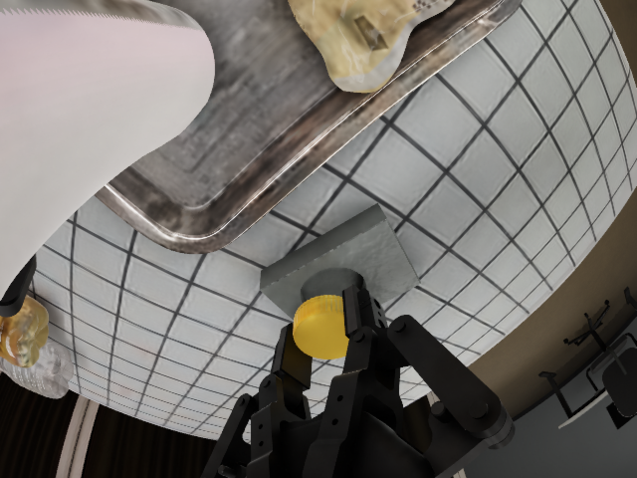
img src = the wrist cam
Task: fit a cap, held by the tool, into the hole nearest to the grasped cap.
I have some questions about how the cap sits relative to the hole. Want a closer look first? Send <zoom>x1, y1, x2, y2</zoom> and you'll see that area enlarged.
<zoom>250, 200, 420, 370</zoom>
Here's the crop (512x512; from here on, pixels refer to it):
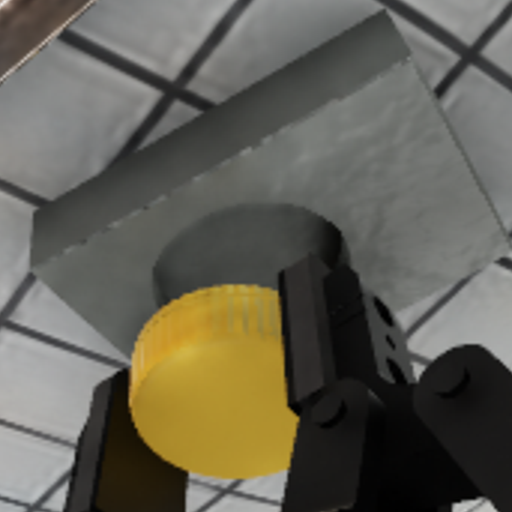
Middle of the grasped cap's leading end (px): (236, 365)
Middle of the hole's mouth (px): (252, 280)
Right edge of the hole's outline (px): (351, 260)
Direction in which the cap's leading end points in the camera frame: [0.02, -0.44, 0.90]
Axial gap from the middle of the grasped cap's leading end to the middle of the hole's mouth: 19.1 mm
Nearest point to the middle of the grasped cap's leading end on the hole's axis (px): (266, 350)
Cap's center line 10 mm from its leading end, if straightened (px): (242, 406)
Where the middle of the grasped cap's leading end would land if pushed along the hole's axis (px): (224, 295)
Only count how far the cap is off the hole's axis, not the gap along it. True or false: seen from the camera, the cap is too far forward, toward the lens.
False
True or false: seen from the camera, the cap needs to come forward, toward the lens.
True
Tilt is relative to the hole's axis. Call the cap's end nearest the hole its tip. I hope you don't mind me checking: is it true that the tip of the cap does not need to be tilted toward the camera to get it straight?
No
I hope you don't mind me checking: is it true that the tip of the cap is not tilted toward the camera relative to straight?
Yes
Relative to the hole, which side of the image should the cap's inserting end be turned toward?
Left
